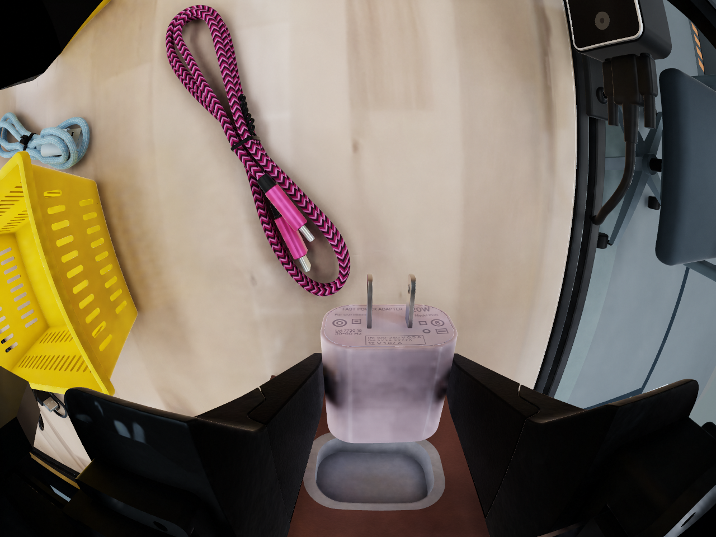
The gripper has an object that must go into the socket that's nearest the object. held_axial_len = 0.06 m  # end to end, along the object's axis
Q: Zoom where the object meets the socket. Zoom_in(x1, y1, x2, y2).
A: zoom_in(140, 127, 550, 537)
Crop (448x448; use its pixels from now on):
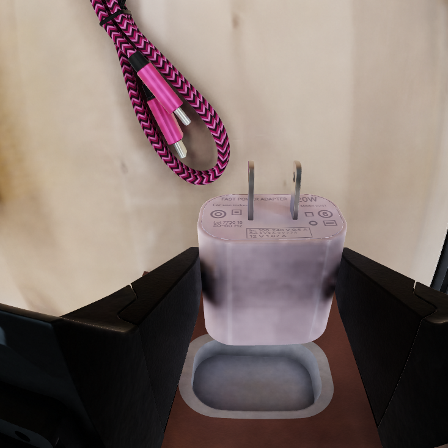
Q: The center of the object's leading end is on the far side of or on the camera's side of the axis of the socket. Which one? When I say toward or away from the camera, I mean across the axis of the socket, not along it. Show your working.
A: Leading end at [265, 316], socket at [257, 373]
Gap along the axis ≈ 20.7 mm
Pushed straight in, it lands at [258, 349]
Its miss has a component of 24.0 px away from the camera
Scale that way ≈ 2.0 px/mm
Offset = 24.0 / 2.0 = 12.0 mm
So: far side
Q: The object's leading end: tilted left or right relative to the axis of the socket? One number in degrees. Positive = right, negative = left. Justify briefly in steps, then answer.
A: Leading end at [265, 316]
50 mm back along its center line: [273, 193]
If it were straight, that would be at [287, 194]
The difference has a component of 14.0 px left
At about 3.52 px/mm, that's 14.0 / 3.52 = 4.0 mm
Its rear end leans asin(4.0 / 50) = 5° that way, so its leading end points right
So: 5
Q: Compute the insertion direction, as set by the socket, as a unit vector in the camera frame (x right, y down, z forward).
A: [-0.08, 0.94, 0.34]
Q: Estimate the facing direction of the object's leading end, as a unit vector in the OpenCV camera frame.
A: [0.00, 0.94, 0.34]
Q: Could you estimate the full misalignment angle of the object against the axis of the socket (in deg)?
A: 5 degrees
